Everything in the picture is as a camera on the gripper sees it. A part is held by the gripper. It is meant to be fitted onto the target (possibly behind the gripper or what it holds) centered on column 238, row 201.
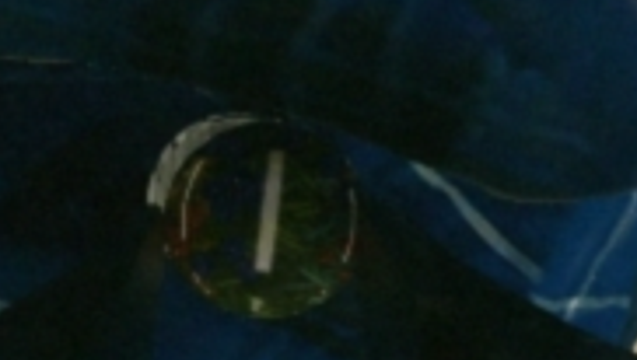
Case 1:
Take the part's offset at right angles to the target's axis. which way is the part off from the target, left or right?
right
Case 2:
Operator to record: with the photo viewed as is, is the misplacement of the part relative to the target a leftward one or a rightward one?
Rightward
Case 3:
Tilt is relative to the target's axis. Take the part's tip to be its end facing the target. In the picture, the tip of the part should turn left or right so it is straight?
left
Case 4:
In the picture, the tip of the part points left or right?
right
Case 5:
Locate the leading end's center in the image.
[266, 219]
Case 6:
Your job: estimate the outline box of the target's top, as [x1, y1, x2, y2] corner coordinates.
[147, 113, 326, 285]
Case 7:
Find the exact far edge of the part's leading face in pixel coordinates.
[295, 309]
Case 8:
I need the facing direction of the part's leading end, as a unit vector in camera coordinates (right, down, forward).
[0.02, -0.20, 0.98]
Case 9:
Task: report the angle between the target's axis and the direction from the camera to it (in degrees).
19.6
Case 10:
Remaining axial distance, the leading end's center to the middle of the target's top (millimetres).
12.7 mm
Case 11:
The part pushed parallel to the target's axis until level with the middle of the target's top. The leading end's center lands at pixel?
[258, 200]
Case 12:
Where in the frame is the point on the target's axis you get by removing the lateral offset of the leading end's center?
[244, 221]
